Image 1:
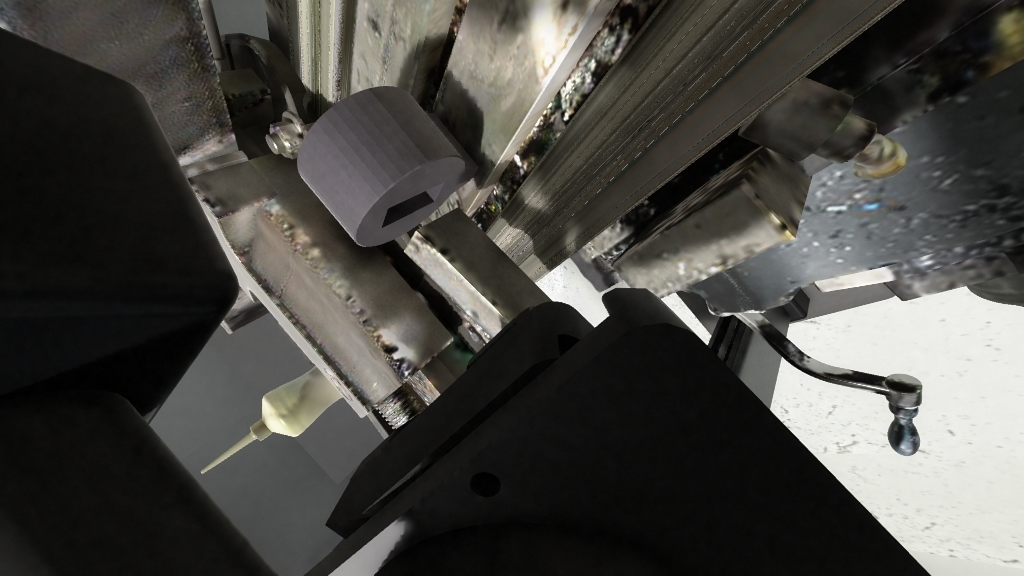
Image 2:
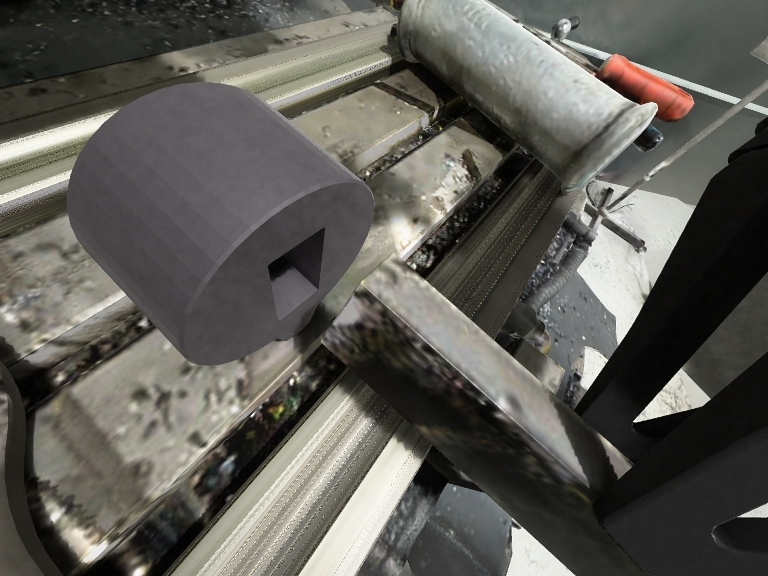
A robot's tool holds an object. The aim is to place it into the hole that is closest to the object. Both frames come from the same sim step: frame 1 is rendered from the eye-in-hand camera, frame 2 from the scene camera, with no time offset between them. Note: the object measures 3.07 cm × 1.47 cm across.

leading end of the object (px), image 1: x=432, y=227
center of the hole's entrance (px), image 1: x=413, y=204
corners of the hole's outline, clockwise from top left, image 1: x=388, y=208, x=445, y=181, x=434, y=201, x=381, y=228
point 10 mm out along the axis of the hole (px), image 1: x=427, y=221
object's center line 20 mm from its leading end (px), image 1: x=464, y=259
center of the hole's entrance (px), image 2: x=298, y=280
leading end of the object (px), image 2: x=353, y=300
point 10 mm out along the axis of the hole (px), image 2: x=325, y=304
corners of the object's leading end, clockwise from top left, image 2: x=359, y=281, x=394, y=250, x=349, y=311, x=319, y=341
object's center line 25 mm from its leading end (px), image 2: x=425, y=365
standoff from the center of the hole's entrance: 15 mm
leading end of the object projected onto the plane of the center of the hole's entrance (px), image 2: x=313, y=263
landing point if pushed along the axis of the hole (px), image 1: x=410, y=201

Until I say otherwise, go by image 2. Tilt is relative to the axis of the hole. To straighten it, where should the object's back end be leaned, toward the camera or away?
It should be leaned toward the camera.

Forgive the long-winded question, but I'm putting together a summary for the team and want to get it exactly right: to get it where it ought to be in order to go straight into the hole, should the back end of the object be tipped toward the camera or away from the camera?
Toward

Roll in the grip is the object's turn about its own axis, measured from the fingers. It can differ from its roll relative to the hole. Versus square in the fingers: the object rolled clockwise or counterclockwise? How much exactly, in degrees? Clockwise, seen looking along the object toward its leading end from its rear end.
25° counterclockwise

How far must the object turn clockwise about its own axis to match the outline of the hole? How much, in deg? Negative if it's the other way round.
-13

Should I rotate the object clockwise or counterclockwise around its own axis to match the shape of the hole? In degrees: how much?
13° counterclockwise

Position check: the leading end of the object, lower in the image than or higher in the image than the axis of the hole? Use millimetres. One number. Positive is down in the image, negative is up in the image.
-6

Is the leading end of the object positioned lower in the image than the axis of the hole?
no
